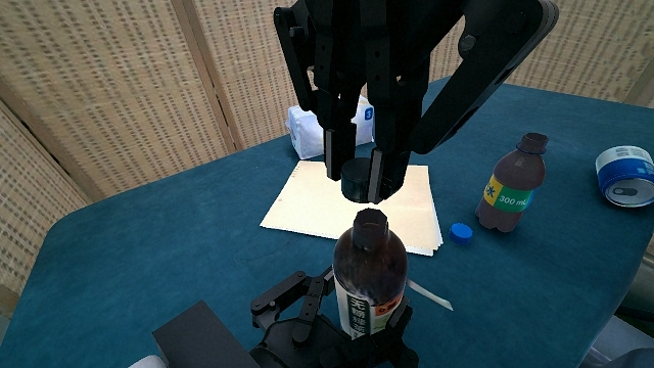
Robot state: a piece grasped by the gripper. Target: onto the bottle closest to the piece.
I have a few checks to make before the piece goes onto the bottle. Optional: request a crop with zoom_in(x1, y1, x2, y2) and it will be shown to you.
zoom_in(330, 140, 440, 250)
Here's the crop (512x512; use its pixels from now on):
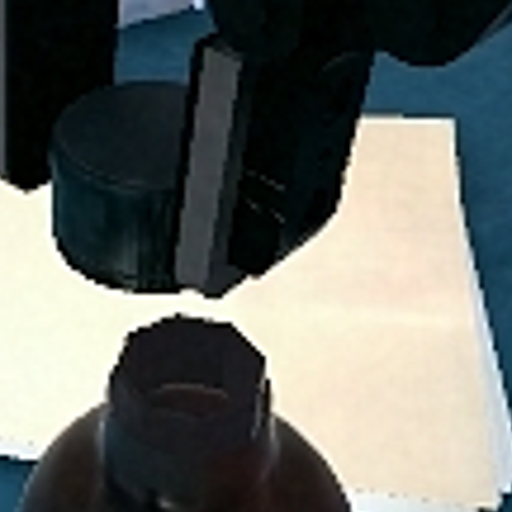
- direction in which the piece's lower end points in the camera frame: [0.06, 0.79, 0.61]

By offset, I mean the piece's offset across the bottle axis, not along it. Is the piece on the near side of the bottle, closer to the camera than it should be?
No
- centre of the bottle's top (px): (190, 365)
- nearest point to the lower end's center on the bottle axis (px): (195, 259)
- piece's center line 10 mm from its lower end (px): (151, 178)
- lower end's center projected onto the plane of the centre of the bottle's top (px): (148, 335)
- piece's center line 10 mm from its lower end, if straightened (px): (149, 178)
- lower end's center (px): (149, 230)
